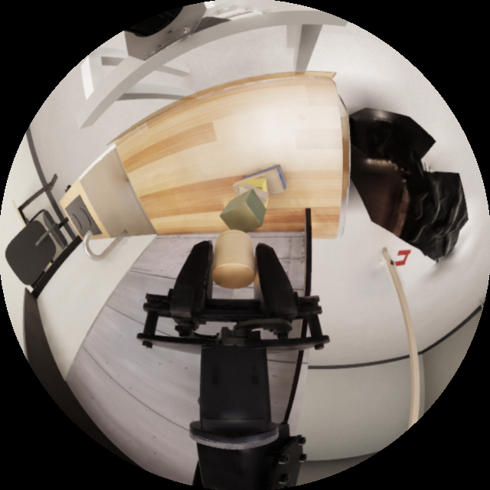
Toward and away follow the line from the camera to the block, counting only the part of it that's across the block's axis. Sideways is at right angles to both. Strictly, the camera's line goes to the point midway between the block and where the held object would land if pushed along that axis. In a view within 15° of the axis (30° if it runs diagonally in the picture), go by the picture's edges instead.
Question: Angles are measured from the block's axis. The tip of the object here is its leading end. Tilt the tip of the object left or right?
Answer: Right
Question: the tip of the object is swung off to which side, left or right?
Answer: left
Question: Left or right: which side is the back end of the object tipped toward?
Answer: Right
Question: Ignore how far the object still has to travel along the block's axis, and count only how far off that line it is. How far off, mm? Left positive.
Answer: -2.9 mm
